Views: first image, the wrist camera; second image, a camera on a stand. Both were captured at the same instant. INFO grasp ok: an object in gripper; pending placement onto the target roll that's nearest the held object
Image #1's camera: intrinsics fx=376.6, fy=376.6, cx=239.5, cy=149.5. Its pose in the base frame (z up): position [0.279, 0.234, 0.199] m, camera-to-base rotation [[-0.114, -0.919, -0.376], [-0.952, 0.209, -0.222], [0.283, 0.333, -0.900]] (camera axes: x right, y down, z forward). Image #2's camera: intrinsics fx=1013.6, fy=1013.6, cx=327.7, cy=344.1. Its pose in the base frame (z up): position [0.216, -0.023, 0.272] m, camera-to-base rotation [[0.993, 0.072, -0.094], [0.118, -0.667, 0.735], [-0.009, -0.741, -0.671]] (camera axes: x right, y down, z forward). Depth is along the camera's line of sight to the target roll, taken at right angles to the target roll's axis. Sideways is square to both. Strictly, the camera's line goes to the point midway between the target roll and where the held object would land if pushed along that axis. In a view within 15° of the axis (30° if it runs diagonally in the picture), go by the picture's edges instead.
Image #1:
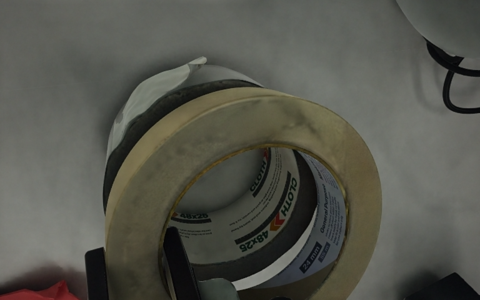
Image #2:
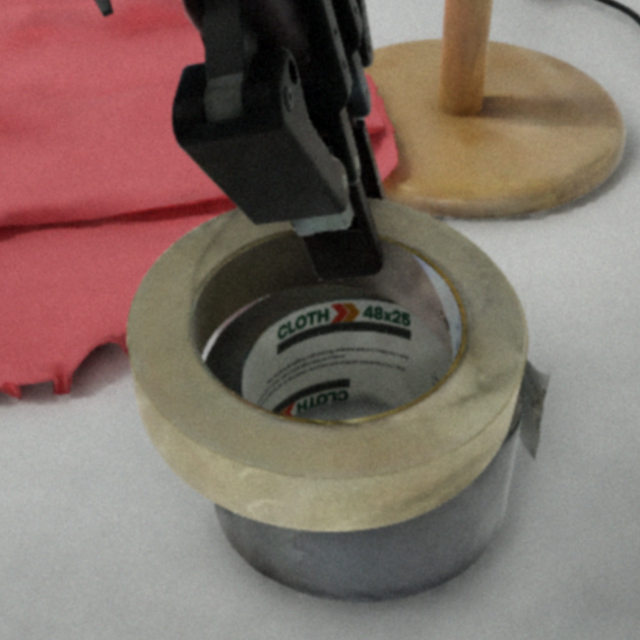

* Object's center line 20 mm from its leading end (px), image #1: (258, 236)
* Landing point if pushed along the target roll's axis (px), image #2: (326, 385)
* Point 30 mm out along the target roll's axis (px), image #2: (362, 301)
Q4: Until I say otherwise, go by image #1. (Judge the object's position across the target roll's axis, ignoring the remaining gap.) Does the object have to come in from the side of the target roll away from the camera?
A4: Yes
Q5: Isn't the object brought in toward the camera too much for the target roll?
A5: No
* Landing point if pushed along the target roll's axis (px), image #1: (237, 210)
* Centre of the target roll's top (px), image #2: (361, 374)
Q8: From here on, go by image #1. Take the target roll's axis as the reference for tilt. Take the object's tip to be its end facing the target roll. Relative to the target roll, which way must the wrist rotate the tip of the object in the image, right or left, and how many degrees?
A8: Right, 5 degrees
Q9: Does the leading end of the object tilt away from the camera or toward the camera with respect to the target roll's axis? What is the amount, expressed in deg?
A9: Away, 2 degrees
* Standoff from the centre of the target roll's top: 5.5 mm
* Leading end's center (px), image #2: (325, 372)
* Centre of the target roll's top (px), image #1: (222, 193)
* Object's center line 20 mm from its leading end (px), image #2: (328, 327)
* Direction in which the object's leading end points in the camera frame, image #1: [-0.35, -0.27, 0.90]
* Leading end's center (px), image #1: (241, 215)
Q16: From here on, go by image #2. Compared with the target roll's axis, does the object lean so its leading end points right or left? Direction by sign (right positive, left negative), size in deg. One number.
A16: -3
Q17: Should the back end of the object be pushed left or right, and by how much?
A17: Left, 3°
